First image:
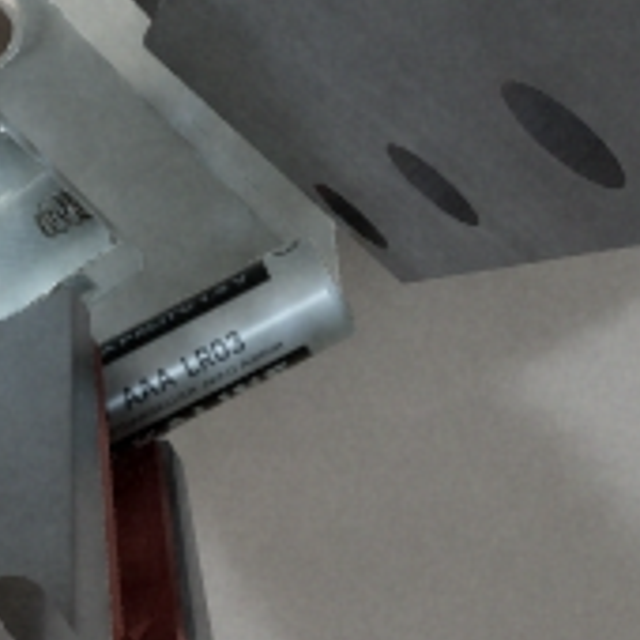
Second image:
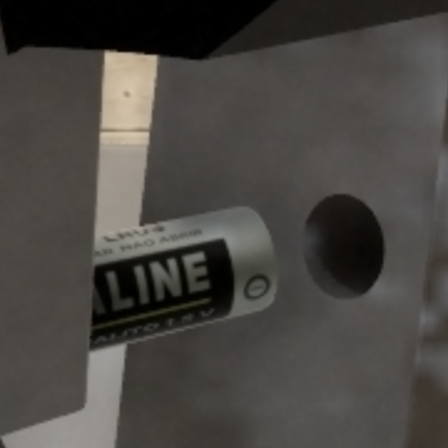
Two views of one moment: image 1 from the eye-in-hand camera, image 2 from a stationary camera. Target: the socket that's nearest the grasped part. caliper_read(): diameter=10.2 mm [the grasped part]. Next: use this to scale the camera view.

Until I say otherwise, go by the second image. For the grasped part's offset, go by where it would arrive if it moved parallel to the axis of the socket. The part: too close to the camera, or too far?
Too far

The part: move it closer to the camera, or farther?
Closer

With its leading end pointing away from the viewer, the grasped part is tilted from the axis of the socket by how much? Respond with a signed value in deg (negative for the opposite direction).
-22

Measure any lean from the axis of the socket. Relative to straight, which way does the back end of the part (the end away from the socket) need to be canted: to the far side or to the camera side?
Camera side

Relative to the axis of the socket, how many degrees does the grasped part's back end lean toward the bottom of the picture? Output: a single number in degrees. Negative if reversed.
4
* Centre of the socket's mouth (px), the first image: (432, 185)
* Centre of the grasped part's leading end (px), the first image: (336, 281)
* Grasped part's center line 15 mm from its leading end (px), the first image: (189, 357)
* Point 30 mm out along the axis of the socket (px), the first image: (211, 432)
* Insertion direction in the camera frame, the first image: [0.67, -0.74, 0.04]
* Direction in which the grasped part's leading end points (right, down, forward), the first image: [0.88, -0.46, -0.13]
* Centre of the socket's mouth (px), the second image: (342, 246)
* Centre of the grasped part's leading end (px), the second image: (257, 256)
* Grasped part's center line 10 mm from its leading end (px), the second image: (160, 278)
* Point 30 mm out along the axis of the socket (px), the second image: (123, 279)
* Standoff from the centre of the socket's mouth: 12.3 mm
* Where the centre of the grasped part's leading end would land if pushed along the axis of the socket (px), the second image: (337, 245)
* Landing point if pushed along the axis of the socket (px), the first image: (426, 180)
